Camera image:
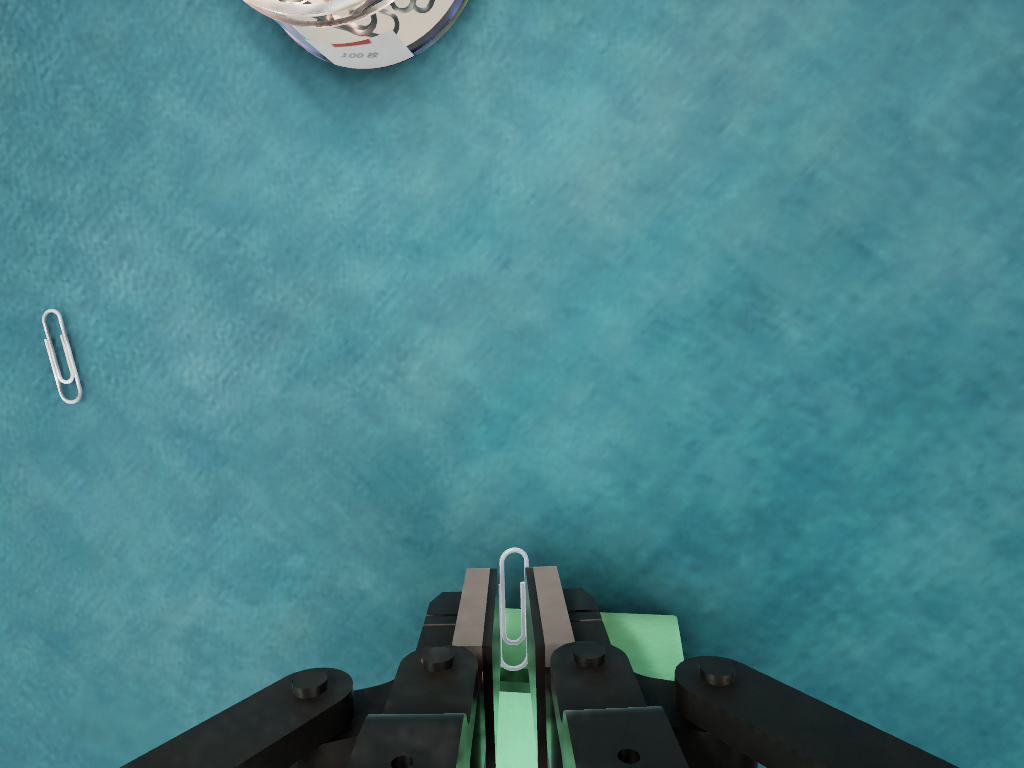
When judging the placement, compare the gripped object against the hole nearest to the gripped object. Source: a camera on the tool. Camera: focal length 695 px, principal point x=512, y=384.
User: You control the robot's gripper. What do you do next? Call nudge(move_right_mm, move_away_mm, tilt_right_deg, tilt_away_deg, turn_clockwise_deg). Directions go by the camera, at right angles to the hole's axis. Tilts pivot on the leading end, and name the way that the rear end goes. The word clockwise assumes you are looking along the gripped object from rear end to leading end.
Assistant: nudge(0.2, -0.2, 0, 1, 18)
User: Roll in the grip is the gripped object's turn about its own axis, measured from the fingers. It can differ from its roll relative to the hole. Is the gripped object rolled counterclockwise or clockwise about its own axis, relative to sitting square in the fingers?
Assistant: Counterclockwise
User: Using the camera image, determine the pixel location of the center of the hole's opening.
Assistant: x=515, y=674
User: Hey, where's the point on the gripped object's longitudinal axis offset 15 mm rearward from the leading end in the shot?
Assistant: x=513, y=605
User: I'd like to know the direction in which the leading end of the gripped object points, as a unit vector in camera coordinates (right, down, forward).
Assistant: [0.03, 0.99, 0.11]
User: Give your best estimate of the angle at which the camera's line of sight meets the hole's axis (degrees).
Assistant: 62
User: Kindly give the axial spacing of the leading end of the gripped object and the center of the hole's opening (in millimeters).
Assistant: 0.9
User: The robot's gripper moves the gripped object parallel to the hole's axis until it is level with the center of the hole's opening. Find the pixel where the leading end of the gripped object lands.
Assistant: x=514, y=674
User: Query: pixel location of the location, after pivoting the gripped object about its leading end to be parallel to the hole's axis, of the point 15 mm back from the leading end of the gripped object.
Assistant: x=512, y=605
